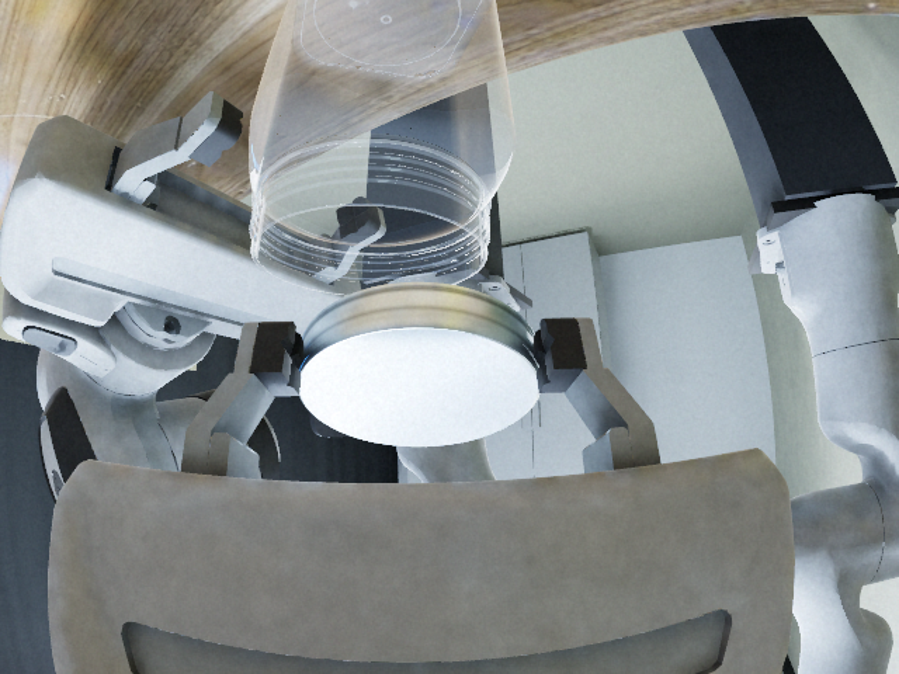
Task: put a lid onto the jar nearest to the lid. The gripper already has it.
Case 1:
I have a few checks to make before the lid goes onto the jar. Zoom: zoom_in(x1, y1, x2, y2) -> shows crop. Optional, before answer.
zoom_in(130, 60, 630, 560)
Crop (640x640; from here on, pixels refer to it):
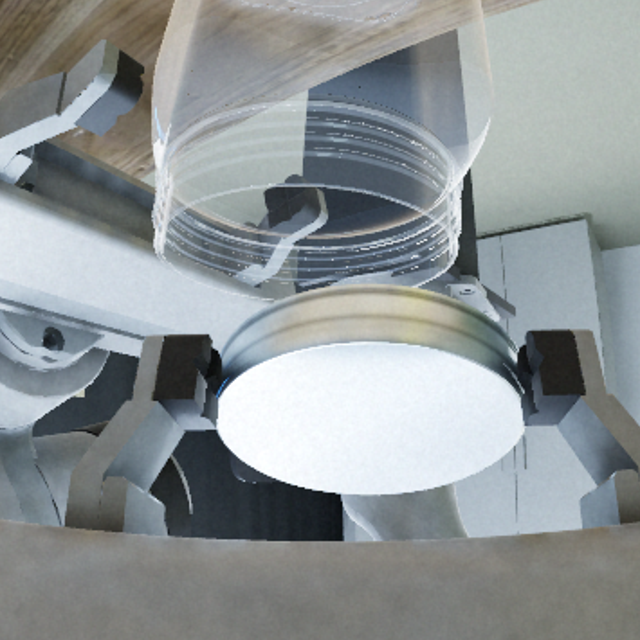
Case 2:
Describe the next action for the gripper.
Tilt the lid's back end 2 deg right and 25 deg away from the camera, pivoting on its leading end. Shift the lid 16.9 mm left and 21.0 mm towards the camera. Then slide it straight on.
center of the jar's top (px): (306, 258)
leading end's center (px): (369, 388)
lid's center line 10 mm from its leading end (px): (370, 420)
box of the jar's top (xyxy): [155, 183, 459, 302]
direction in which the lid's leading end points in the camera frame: [-0.04, -0.80, 0.60]
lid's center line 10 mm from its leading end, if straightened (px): (370, 424)
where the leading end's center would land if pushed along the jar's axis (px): (368, 285)
